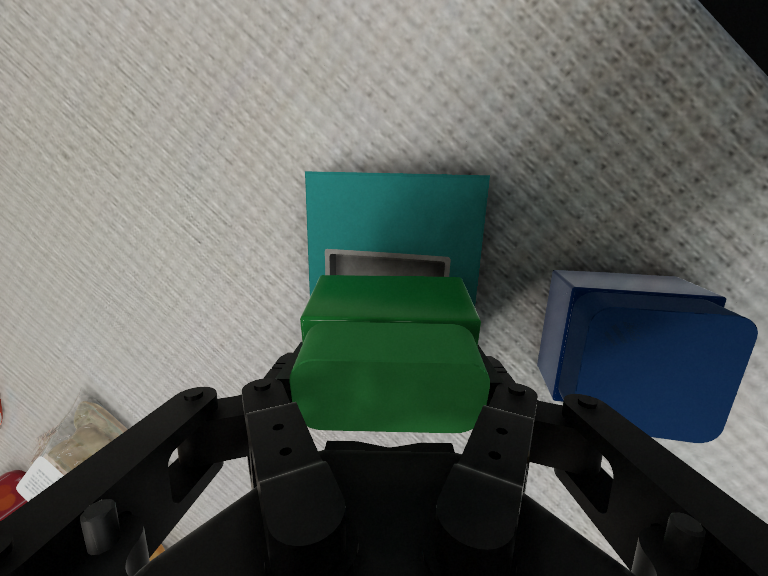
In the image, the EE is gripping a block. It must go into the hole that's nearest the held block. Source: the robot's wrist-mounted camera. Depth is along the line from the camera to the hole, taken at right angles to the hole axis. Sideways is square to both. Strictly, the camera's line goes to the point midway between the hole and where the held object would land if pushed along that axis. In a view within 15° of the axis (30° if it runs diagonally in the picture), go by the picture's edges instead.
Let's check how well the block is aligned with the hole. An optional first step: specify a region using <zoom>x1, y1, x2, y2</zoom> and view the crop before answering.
<zoom>240, 150, 580, 490</zoom>
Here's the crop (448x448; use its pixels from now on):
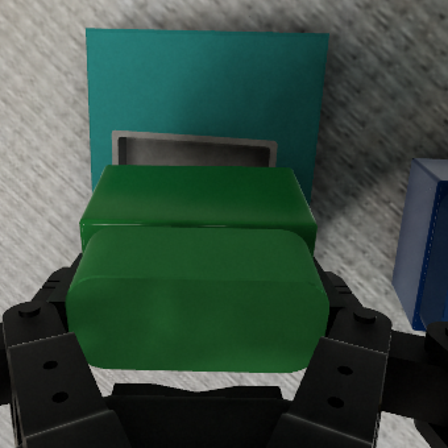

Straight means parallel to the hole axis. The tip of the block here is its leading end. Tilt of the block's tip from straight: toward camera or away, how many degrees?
Toward, 3°

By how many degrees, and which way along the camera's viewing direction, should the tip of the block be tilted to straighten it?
3° away from the camera

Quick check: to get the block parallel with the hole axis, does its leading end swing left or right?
right

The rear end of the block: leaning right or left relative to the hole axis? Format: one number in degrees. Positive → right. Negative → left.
13

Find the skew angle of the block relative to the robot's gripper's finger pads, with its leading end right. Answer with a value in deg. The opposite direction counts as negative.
0

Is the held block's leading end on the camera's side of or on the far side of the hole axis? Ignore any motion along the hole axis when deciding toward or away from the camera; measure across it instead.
camera's side

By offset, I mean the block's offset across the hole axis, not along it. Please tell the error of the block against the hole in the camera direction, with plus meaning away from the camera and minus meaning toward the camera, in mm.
-4.1 mm
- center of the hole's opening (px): [189, 214]
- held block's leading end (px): [197, 245]
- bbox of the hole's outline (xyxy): [117, 136, 270, 289]
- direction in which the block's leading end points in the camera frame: [0.02, -0.42, 0.91]
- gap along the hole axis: 31.5 mm
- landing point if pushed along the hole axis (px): [210, 215]
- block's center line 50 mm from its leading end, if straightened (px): [161, 326]
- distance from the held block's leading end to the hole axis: 9.4 mm
